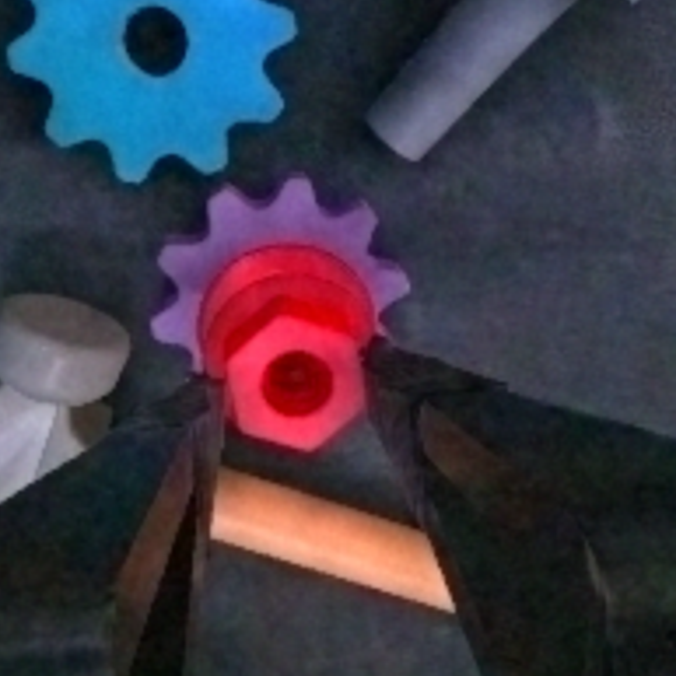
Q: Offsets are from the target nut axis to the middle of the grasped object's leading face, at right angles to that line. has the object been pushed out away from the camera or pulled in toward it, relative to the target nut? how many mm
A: pushed out away from the camera, 5 mm
